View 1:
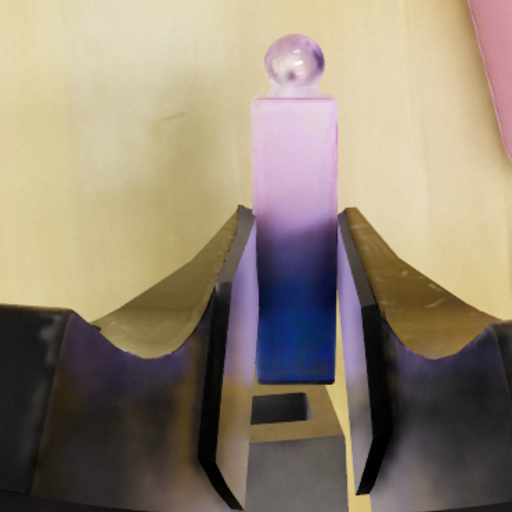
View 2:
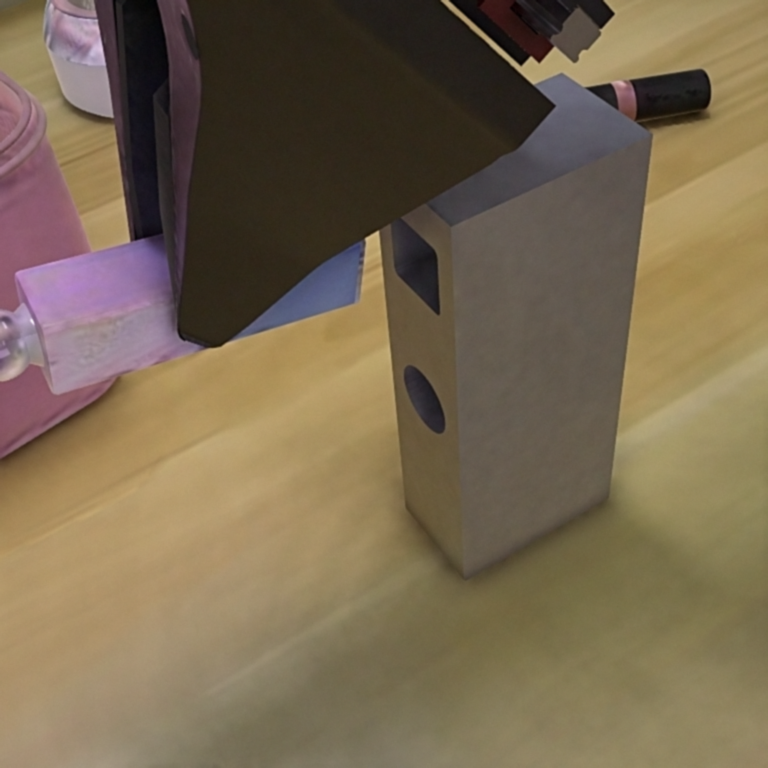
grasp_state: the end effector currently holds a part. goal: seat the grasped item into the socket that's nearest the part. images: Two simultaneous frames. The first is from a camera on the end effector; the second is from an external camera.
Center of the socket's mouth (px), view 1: (273, 408)
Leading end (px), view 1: (295, 368)
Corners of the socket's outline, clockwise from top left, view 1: (236, 397), (305, 391), (313, 419), (236, 425)
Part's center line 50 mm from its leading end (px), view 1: (294, 175)
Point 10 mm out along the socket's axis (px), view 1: (270, 374)
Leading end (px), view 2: (344, 246)
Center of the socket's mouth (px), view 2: (414, 262)
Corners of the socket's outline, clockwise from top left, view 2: (388, 206), (437, 251), (440, 318), (394, 272)
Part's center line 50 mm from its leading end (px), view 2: (124, 308)
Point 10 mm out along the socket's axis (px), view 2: (376, 280)
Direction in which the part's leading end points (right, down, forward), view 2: [0.87, -0.30, 0.39]
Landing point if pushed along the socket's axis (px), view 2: (397, 222)
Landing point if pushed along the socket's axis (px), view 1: (299, 417)

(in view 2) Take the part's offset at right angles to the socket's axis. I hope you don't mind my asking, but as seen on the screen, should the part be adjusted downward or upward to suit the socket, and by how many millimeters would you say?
Downward, 9.6 mm

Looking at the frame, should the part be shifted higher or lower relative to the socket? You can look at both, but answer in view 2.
Lower

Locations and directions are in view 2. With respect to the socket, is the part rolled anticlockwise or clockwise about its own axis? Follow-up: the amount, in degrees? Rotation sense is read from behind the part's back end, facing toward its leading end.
Clockwise, 5°

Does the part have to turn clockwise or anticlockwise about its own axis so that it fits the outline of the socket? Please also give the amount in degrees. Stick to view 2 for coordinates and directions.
Anticlockwise, 5°

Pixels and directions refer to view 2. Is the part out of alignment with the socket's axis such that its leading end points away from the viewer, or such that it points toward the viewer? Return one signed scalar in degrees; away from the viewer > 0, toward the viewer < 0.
4

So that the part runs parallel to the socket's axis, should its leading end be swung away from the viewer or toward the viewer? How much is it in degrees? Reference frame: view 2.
Toward, 4°
